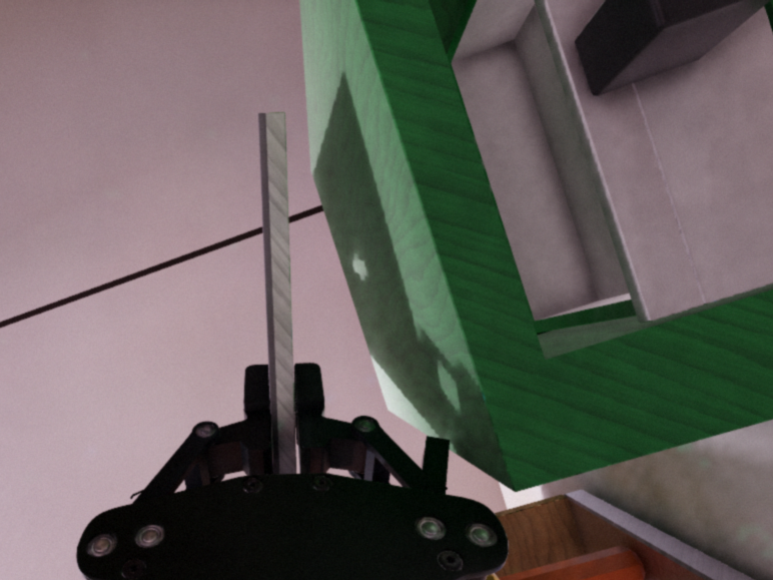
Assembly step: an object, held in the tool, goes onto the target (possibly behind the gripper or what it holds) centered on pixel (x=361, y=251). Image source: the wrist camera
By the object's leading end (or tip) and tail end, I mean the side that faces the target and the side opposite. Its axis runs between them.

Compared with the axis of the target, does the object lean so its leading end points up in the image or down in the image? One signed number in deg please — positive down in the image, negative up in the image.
16

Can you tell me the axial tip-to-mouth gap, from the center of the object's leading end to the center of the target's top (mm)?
34.8

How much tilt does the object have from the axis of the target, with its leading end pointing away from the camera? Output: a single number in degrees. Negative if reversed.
2

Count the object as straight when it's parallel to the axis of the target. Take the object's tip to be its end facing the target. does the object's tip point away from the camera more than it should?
yes

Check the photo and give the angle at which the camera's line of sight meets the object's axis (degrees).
89

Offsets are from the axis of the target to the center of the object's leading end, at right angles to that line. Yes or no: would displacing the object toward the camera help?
Yes

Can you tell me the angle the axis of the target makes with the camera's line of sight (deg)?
83

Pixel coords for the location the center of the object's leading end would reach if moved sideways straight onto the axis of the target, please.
[276, 280]

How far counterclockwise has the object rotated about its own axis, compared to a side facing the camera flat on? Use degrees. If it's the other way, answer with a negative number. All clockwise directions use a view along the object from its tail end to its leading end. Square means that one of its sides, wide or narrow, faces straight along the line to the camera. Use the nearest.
-4

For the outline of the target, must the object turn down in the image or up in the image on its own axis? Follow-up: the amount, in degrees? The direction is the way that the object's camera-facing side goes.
12 degrees up

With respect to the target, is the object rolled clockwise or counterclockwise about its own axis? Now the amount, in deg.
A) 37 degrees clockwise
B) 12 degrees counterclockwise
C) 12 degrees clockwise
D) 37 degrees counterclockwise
C

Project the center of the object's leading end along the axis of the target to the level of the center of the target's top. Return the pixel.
[363, 278]
